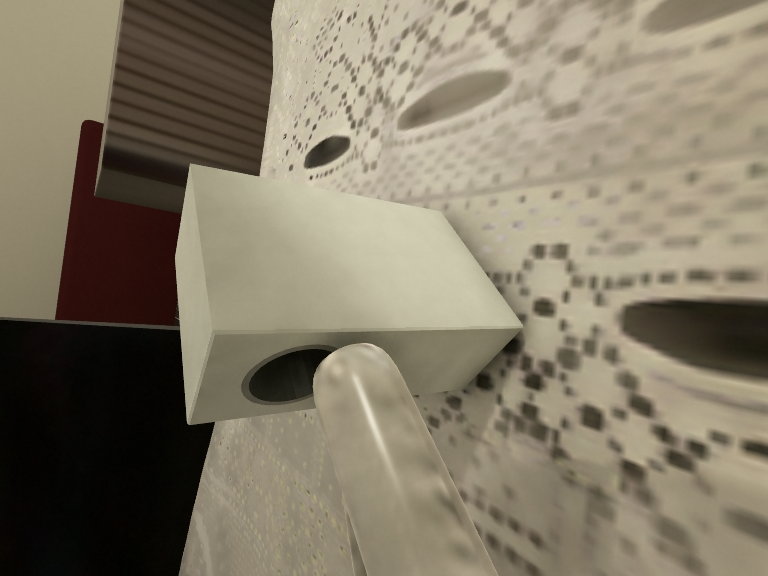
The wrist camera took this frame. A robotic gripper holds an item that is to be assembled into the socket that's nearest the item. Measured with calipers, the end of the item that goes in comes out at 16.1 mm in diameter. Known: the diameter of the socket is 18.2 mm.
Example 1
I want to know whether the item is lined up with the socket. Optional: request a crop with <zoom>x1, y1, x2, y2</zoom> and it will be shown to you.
<zoom>150, 156, 570, 576</zoom>
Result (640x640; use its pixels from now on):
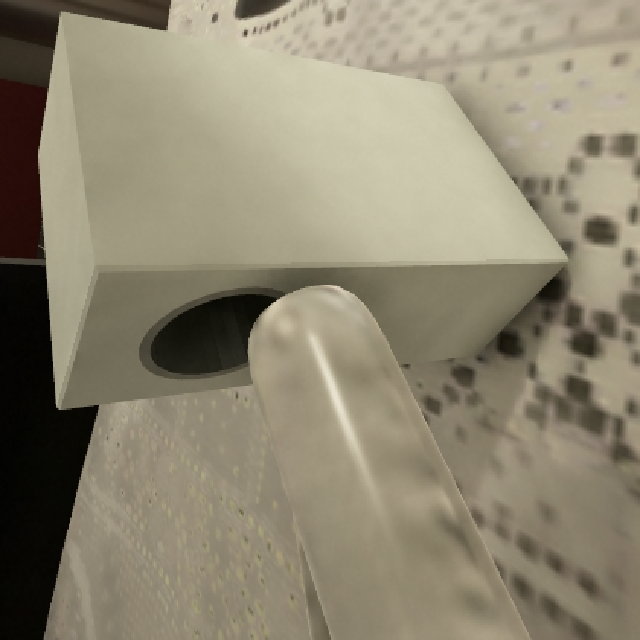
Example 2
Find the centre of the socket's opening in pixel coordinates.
[223, 336]
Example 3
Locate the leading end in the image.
[300, 310]
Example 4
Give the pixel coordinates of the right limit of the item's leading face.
[350, 291]
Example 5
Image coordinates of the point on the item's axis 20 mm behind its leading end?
[363, 470]
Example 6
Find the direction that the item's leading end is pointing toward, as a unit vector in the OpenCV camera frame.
[-0.38, -0.73, 0.57]
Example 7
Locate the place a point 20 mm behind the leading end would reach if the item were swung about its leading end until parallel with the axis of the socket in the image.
[358, 471]
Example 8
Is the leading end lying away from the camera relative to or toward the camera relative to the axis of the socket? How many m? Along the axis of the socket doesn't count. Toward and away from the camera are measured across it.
0.006 m toward
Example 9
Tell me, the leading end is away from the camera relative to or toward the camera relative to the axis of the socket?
toward
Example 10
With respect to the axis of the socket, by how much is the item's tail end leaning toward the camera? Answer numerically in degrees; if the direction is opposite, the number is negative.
-1
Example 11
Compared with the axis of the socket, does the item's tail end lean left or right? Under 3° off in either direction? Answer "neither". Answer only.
neither
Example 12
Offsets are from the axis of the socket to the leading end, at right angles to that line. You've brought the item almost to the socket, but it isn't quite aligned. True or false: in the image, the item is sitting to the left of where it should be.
False
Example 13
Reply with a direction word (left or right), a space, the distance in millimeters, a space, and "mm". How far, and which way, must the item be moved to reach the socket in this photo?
left 10 mm
